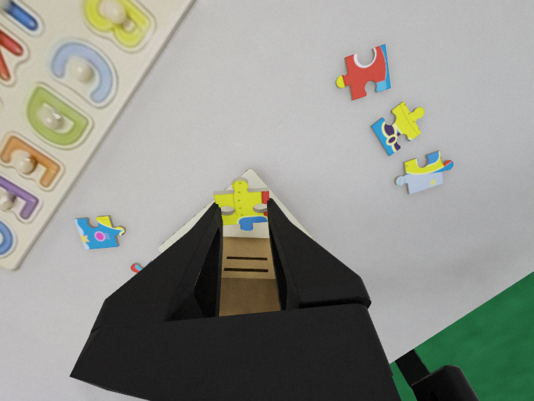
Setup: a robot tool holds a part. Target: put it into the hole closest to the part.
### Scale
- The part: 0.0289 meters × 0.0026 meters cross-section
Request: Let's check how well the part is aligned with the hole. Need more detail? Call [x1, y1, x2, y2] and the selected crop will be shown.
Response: [160, 130, 330, 300]
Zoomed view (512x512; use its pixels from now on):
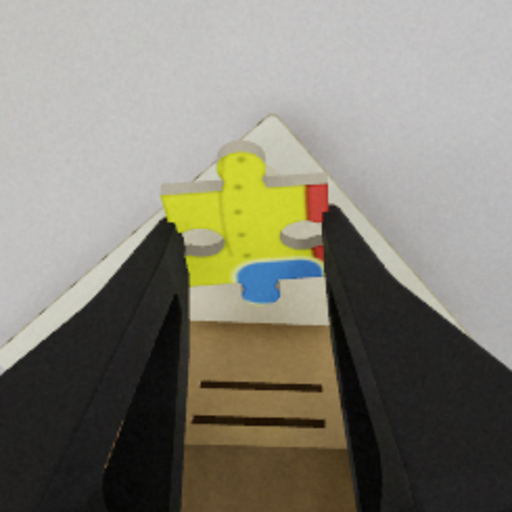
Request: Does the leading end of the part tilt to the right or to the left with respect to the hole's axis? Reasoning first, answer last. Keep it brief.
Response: Leading end at (262, 300)
30 mm back along its center line: (248, 213)
If it were straight, that would be at (267, 164)
The difference has a component of 16.0 px to the left
At about 5.21 px/mm, that's 16.0 / 5.21 = 3.1 mm
Its tail end leans asin(3.1 / 30) = 6° that way, so its leading end points to the right
So: right
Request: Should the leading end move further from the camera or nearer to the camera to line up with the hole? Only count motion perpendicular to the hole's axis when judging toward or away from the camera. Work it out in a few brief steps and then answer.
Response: Leading end at (262, 300), hole at (258, 421)
Gap along the axis ≈ 27.7 mm
Pushed straight in, it lands at (258, 411)
Its miss has a component of 9.9 px further from the camera
Scale that way ≈ 2.6 px/mm
Offset = 9.9 / 2.6 = 3.8 mm
So: nearer
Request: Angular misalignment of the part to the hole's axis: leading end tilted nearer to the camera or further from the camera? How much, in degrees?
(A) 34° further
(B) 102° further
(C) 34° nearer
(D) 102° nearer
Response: A
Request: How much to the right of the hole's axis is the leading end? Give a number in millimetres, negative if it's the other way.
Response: -0.3
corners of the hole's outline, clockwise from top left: (192, 415), (325, 419), (325, 428), (190, 424)
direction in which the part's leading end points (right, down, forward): [0.02, 0.62, 0.78]
